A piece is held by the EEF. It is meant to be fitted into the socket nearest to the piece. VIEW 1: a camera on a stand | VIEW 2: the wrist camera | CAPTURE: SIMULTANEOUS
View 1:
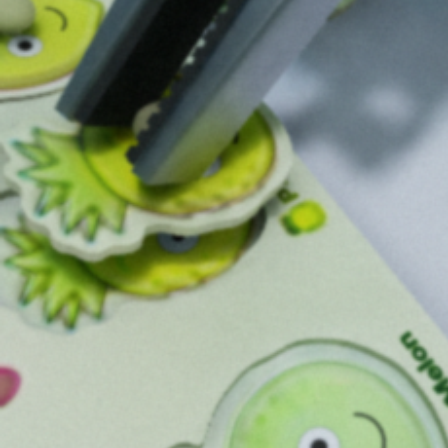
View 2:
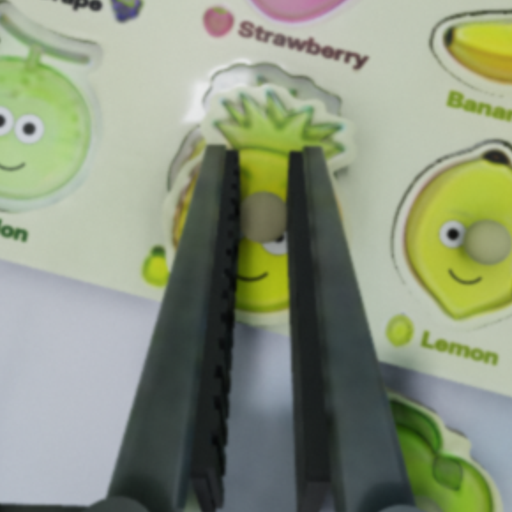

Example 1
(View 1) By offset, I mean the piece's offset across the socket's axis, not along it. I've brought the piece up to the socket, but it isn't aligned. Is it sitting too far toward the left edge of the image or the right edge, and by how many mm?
The right edge, 6.3 mm
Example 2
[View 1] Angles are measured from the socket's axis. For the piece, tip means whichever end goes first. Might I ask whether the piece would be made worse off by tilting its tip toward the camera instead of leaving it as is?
Yes
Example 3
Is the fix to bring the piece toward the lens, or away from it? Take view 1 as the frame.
Toward the lens, 6.5 mm.
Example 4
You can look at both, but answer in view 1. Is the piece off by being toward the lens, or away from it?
Away from the lens, 6.5 mm.
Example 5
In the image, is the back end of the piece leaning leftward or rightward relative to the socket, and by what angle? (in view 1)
Rightward, 4°
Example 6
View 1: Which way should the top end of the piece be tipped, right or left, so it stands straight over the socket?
It should be tipped left.
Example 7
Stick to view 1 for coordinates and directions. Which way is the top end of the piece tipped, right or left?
It's tipped right.
